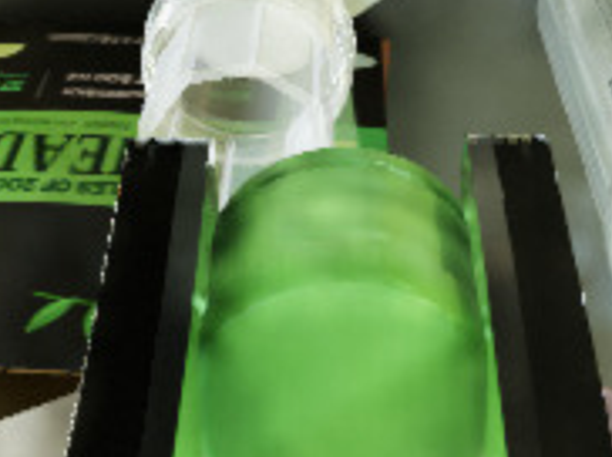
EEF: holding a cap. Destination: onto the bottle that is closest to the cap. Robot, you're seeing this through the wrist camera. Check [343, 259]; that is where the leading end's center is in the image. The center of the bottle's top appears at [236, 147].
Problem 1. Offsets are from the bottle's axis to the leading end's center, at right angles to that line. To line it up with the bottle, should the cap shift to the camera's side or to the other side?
the camera's side
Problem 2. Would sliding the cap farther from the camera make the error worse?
Yes
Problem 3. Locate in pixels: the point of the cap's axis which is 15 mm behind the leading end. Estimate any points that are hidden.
[344, 389]
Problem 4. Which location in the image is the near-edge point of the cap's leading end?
[352, 144]
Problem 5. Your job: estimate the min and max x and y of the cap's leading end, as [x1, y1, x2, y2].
[208, 144, 478, 367]
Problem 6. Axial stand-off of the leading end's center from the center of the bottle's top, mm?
12.7 mm
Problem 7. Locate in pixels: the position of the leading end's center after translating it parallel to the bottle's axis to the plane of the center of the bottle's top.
[342, 174]
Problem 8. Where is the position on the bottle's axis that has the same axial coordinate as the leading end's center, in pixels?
[224, 230]
